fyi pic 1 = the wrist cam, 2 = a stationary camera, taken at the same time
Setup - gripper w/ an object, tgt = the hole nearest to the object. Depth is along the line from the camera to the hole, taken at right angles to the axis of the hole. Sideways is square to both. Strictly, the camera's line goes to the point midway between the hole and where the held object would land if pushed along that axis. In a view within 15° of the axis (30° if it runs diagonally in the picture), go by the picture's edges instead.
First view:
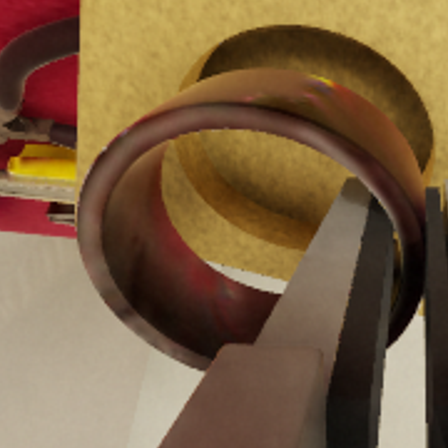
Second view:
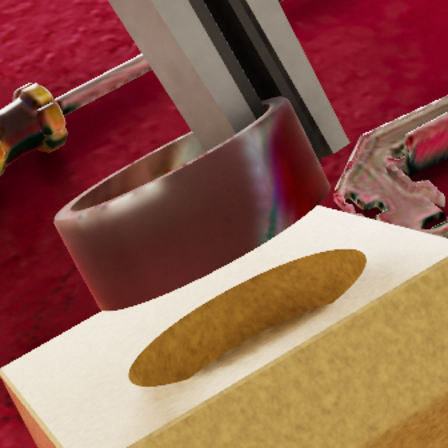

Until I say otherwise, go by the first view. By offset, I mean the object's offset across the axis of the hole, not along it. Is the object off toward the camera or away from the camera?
away from the camera

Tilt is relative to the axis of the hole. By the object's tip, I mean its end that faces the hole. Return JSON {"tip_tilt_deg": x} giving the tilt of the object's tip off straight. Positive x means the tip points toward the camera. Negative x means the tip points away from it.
{"tip_tilt_deg": -3}

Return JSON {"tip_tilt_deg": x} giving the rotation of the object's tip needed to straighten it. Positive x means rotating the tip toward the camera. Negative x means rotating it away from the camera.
{"tip_tilt_deg": 3}
